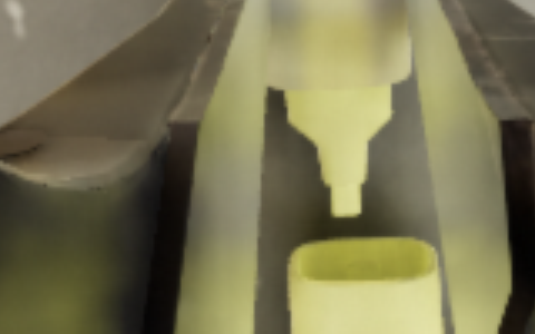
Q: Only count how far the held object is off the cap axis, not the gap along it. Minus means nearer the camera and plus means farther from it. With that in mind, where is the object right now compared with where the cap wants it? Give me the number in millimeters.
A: -2.2 mm
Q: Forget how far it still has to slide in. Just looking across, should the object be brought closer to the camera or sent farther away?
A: farther away
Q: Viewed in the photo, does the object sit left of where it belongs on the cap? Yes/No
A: Yes
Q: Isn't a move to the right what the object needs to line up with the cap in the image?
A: Yes
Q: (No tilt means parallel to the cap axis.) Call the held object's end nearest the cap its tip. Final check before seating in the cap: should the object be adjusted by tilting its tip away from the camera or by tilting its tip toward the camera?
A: It should be adjusted by tilting its tip 8.6° toward the camera.
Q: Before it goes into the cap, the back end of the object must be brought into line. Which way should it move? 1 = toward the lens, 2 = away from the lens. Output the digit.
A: 2
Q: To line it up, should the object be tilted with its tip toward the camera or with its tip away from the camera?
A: Tilt it 8.6° with its tip toward the camera.
